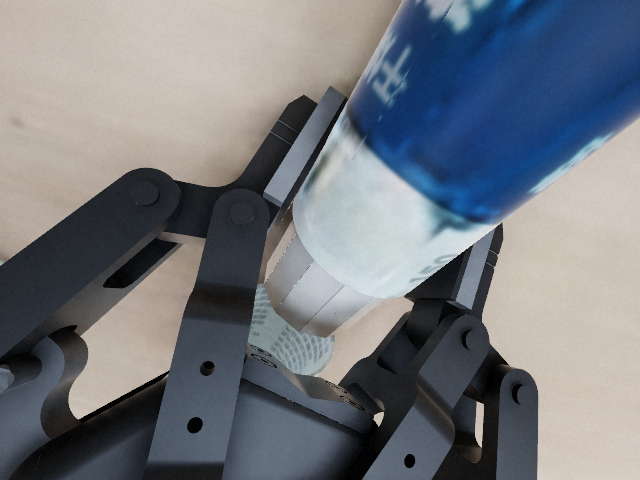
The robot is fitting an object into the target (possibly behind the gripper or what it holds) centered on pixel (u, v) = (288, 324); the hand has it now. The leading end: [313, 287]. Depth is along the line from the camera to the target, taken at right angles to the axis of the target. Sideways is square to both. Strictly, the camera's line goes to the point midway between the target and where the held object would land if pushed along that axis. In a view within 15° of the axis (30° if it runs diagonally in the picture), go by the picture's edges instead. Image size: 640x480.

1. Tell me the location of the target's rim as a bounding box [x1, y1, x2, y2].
[237, 284, 332, 376]
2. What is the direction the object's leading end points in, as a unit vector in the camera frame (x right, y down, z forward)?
[-0.44, 0.61, 0.66]
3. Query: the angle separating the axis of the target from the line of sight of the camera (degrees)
41 deg
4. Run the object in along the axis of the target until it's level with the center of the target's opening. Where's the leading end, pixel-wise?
[289, 319]
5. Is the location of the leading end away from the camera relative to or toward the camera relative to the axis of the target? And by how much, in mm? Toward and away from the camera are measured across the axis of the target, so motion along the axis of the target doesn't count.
away, 3.2 mm
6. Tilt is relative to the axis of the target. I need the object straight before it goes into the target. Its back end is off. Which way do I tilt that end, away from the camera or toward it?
Away from the camera.
